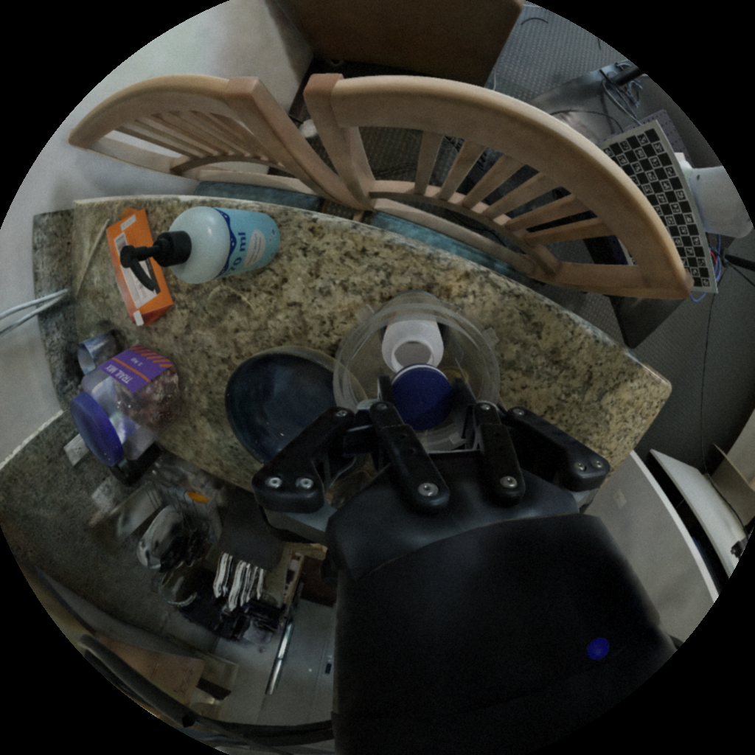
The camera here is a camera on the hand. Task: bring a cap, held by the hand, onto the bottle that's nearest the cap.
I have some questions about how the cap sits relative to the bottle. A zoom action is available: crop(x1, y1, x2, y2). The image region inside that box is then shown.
crop(360, 300, 500, 440)
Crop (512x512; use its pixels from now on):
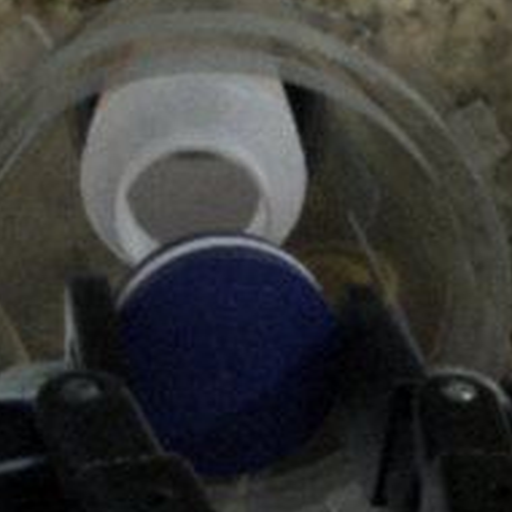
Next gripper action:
Swing the cap's back end 8° to the left and 10° further from the camera, pivoting on its leading end. Shift the cap 0.0038 m to the left and 0.0080 m nearer to the camera. Then push it straight on.
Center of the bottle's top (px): (193, 218)
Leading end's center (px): (216, 342)
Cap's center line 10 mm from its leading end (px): (225, 363)
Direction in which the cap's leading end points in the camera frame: [-0.01, -0.29, 0.96]
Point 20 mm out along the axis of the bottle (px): (193, 261)
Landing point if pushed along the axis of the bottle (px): (213, 254)
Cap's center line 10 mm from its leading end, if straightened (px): (217, 372)
